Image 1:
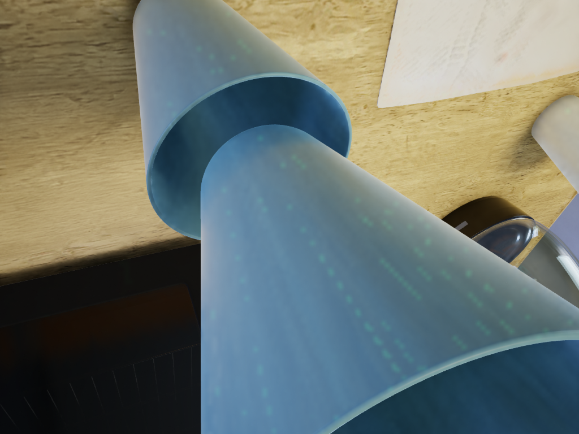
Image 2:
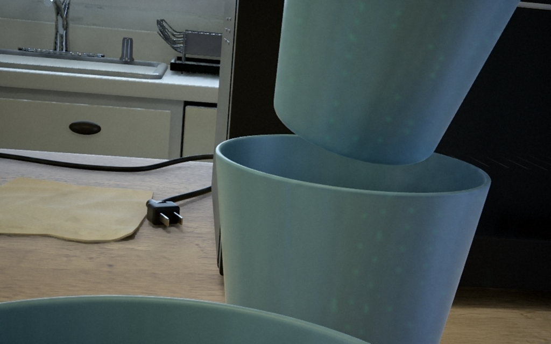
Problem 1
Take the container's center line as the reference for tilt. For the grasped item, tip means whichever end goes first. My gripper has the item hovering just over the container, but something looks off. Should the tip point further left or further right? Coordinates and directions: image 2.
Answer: Further right.
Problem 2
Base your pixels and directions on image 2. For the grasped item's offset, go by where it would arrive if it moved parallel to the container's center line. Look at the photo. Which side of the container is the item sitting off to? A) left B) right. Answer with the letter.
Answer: A
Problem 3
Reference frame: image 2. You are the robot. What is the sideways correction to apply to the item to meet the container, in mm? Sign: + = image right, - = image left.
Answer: +0.8 mm
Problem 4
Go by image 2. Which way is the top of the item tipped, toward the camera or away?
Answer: toward
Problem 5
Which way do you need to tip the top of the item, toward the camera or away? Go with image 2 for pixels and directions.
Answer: away
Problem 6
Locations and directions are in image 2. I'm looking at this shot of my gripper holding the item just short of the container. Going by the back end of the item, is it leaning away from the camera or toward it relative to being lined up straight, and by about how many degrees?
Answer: Toward the camera, 13°
